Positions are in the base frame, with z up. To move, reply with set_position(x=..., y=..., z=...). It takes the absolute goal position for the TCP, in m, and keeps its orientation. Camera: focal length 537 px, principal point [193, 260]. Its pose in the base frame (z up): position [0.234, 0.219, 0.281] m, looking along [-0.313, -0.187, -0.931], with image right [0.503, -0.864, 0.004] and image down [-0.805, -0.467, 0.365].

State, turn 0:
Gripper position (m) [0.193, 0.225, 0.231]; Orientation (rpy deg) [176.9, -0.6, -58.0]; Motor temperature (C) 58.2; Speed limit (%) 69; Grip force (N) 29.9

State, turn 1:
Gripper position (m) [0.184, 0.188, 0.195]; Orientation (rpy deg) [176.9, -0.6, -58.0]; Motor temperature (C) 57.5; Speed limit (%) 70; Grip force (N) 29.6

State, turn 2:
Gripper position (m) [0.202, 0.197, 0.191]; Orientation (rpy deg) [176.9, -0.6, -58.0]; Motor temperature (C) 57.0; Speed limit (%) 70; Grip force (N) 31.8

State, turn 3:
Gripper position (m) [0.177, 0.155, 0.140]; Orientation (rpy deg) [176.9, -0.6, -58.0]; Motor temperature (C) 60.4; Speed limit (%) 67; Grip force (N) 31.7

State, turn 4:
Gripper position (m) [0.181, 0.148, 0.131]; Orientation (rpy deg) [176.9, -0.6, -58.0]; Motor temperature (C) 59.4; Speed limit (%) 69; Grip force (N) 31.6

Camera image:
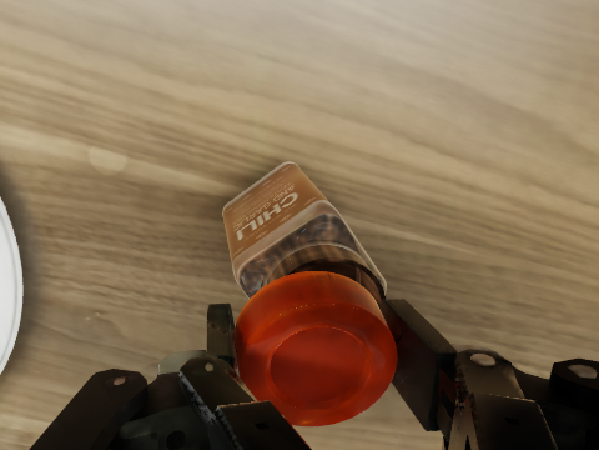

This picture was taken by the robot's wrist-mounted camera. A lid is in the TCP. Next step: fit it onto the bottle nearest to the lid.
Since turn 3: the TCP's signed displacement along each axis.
[0.004, -0.007, -0.009]

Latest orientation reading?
[176.9, -0.6, -58.0]
